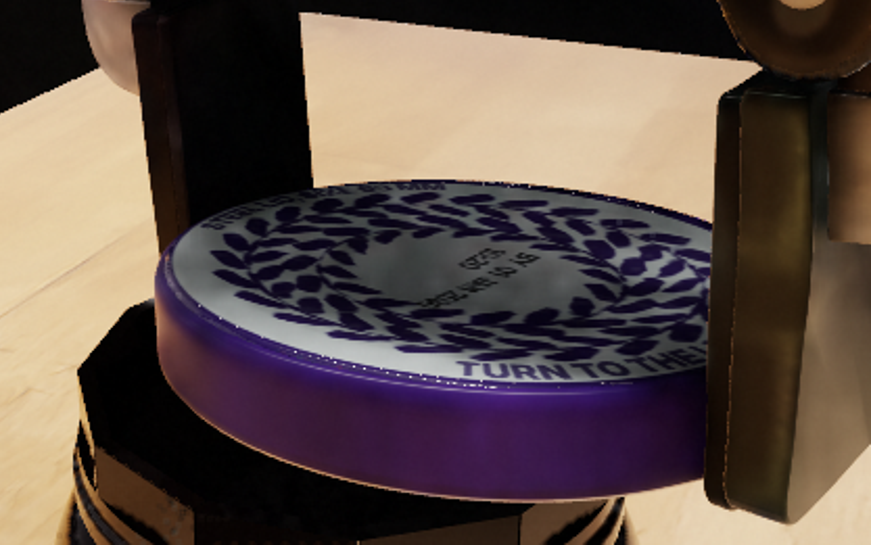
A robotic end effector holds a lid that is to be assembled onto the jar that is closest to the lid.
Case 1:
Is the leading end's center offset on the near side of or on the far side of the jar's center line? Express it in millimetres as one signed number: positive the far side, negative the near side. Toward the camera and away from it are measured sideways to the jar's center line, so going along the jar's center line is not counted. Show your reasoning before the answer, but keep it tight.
Leading end at (466, 348), jar at (345, 369)
Gap along the axis ≈ 4.8 mm
Pushed straight on, it lands at (464, 387)
Its miss has a component of 12.5 px to the near side
Scale that way ≈ 4.66 px/mm
Offset = 12.5 / 4.66 = 2.7 mm
So: -2.7

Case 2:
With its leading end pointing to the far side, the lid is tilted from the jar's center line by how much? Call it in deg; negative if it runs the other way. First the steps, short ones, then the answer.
If it were straight, the lid would be seen about 61° from end-on
It's seen about 68° from end-on
Its top leans 68 - 61 = 7° to the far side, so its leading end points to the near side
So: -7
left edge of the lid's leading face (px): (163, 335)
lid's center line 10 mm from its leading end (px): (468, 259)
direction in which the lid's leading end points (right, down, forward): [0.02, 0.97, 0.22]
